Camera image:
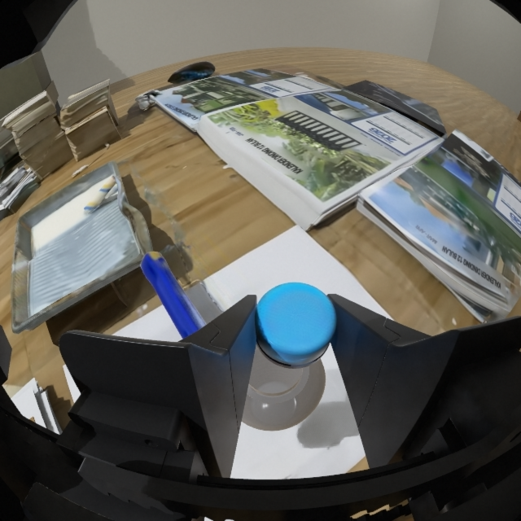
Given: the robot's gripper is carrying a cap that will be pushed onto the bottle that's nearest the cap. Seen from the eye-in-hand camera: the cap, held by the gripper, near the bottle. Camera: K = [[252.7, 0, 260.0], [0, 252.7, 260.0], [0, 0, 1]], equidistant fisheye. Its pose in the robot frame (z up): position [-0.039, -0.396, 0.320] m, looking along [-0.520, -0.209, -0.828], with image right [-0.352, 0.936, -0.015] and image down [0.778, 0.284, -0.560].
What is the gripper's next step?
Swing the cap's top 7 degrees down in the image, pivoting on its leading end. Shift the cap 0.9 cm left and 1.2 cm down in the image. Then push it straight on.
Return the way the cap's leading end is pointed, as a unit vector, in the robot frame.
[0.12, 0.03, -0.99]
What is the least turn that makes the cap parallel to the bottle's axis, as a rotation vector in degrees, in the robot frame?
[-2, 7, 0]
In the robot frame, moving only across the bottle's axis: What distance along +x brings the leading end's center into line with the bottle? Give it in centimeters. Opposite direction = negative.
1.4
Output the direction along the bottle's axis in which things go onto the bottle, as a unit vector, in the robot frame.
[0.00, 0.00, -1.00]
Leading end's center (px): (292,332)
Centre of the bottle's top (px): (272,363)
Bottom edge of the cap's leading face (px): (295,369)
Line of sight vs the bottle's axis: 11 degrees
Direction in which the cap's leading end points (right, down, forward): [0.00, 0.66, 0.75]
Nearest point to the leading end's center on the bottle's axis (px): (272,361)
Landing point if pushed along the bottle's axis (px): (291,336)
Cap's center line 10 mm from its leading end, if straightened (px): (295,324)
